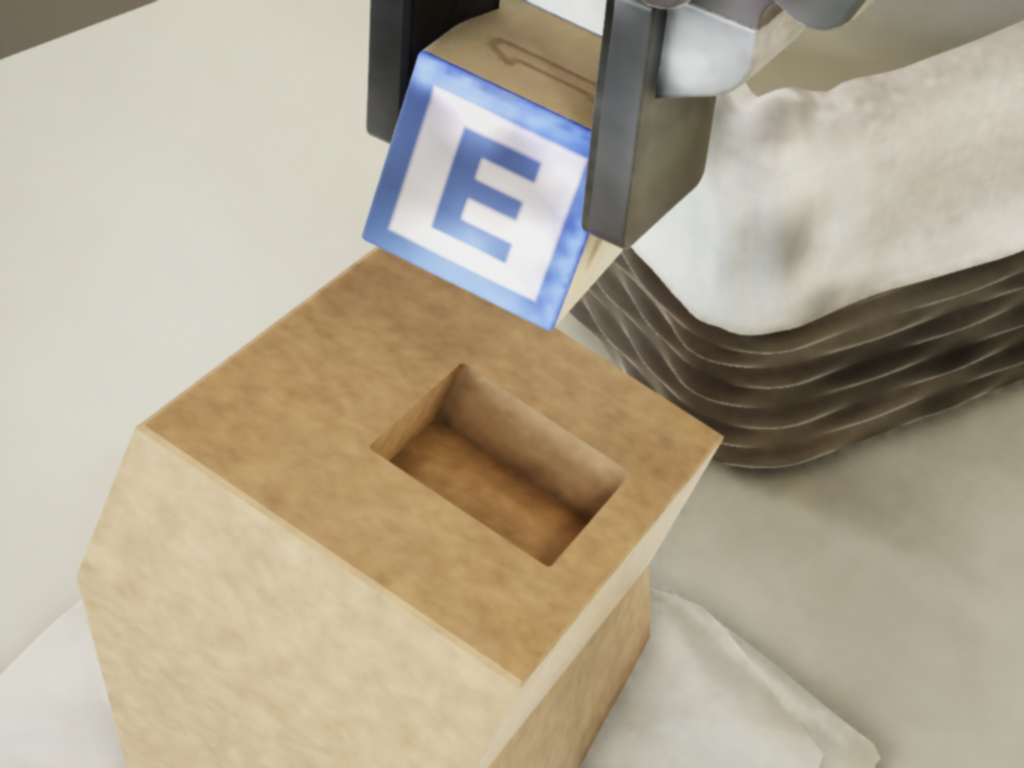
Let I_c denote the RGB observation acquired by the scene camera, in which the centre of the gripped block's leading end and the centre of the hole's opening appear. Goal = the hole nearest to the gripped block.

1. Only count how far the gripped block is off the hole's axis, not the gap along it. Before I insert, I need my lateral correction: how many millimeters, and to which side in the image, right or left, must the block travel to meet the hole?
15 mm, right
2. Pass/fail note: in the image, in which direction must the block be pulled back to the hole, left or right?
Right
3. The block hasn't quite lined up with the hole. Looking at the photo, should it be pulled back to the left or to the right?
It should be pulled back to the right.
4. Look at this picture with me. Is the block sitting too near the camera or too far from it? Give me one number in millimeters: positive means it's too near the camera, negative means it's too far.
-5 mm
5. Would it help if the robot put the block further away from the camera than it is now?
No
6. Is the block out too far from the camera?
Yes
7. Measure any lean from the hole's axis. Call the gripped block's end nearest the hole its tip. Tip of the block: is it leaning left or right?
Right.
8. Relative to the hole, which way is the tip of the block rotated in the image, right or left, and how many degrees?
Right, 6 degrees
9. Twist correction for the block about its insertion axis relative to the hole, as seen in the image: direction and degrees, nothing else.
clockwise 3°
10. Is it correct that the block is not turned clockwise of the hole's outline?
Yes
